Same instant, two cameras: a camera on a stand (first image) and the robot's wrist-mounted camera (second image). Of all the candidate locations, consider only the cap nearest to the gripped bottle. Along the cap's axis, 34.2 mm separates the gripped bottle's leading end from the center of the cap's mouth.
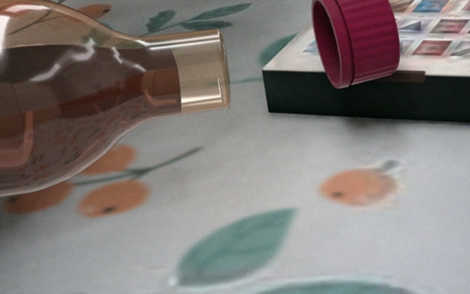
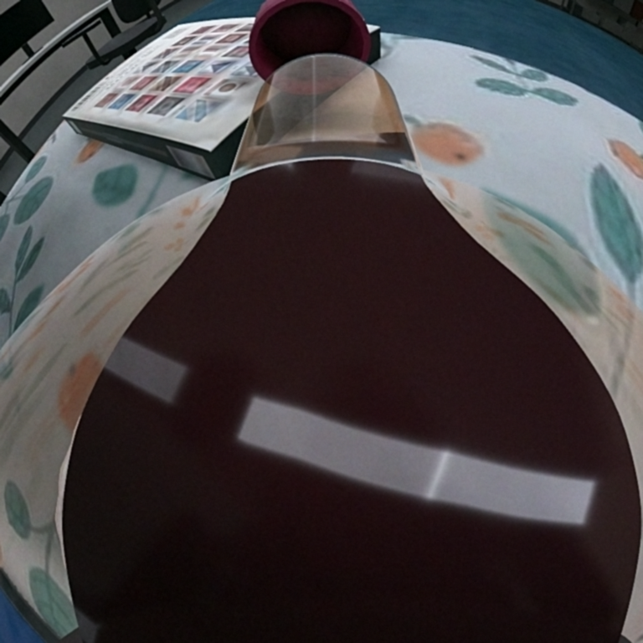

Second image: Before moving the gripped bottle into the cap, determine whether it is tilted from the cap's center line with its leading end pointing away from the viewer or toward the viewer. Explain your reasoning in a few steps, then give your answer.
If it were straight, the gripped bottle would be seen about 36° from end-on
It's seen about 30° from end-on
Its back end leans 36 - 30 = 6° toward the viewer, so its leading end points away from the viewer
Final answer: Away

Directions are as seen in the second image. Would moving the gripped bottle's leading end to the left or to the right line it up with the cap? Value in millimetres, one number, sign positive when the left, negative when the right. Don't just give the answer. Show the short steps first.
Leading end at (325,117), cap at (310,47)
Gap along the axis ≈ 34.2 mm
Pushed straight in, it lands at (311,47)
Its miss has a component of 1.4 px to the right
Scale that way ≈ 4.02 px/mm
Offset = 1.4 / 4.02 = 0.3 mm
Final answer: 0.3

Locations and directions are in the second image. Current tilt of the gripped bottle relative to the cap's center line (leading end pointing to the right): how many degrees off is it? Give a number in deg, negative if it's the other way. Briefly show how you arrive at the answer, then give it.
Leading end at (325,117)
50 mm back along its center line: (337,436)
If it were straight, that would be at (373,432)
The difference has a component of 33.2 px to the left
At about 10.03 px/mm, that's 33.2 / 10.03 = 3.3 mm
Its back end leans asin(3.3 / 50) = 4° that way, so its leading end points to the right
Final answer: 4
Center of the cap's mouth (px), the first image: (327,42)
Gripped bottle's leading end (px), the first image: (224,68)
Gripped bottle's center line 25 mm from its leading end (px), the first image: (145,78)
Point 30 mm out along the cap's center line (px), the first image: (236,64)
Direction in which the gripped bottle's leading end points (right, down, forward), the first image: [0.98, -0.13, 0.12]
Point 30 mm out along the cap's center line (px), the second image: (321,106)
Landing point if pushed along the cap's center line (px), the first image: (327,42)

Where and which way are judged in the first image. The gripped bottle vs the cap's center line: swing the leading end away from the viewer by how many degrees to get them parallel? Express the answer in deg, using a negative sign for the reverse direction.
2

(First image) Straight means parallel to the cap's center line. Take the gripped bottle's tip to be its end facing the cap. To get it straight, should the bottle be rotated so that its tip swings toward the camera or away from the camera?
Away from the camera
